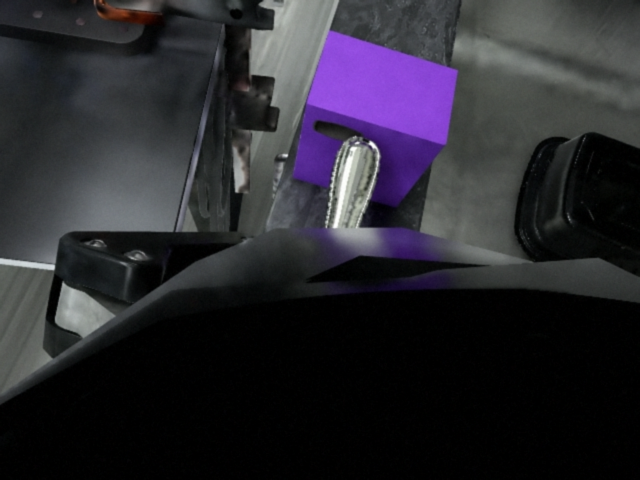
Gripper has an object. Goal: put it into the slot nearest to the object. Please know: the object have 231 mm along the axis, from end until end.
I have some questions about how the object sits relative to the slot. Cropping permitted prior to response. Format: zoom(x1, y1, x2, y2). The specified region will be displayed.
zoom(300, 80, 480, 260)
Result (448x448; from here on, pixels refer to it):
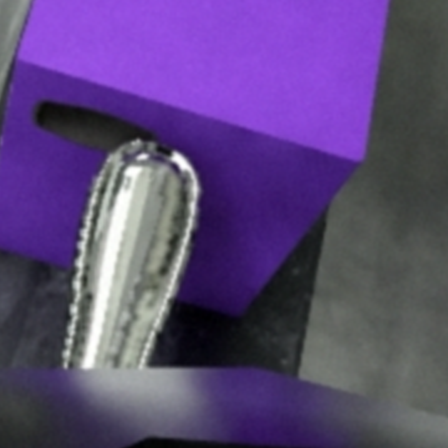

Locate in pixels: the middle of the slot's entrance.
[94, 129]

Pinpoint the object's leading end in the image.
[157, 147]

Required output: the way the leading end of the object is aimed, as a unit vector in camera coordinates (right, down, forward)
[0.25, -0.94, 0.23]

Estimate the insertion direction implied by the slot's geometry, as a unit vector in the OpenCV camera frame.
[0.24, -0.90, 0.36]

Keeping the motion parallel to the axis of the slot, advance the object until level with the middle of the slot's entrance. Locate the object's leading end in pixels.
[159, 139]

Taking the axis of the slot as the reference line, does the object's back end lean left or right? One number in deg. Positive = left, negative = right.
0

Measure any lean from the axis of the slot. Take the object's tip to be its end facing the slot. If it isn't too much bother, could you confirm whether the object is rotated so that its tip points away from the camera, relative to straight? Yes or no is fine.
No

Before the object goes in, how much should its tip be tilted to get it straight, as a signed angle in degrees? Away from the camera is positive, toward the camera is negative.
+8°

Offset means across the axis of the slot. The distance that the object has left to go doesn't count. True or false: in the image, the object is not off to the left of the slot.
True

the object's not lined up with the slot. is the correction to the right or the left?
to the left

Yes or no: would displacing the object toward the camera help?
No

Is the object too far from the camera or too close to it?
Too close to the camera, by 2.0 mm.
